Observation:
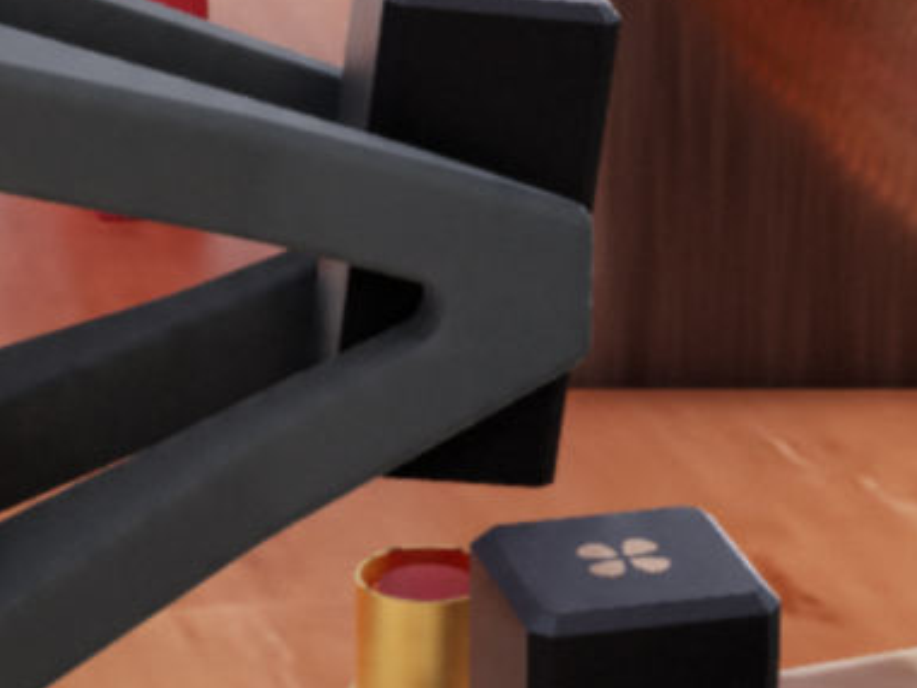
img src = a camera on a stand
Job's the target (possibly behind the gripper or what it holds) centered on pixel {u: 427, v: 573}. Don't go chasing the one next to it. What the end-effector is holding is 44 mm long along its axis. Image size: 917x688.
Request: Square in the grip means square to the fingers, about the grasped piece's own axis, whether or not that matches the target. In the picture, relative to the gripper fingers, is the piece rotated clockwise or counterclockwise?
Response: It's rotated clockwise.
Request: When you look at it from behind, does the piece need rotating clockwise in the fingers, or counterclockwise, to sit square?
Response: counterclockwise
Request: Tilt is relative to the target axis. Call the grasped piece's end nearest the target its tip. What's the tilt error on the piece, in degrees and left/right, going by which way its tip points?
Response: 7° left
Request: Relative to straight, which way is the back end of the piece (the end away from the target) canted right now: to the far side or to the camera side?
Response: Far side
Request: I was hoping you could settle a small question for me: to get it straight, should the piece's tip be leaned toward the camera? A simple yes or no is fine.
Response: No
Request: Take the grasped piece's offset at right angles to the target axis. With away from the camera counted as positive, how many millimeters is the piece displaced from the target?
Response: 2.4 mm
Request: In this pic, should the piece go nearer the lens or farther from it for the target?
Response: Nearer
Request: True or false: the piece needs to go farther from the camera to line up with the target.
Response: False
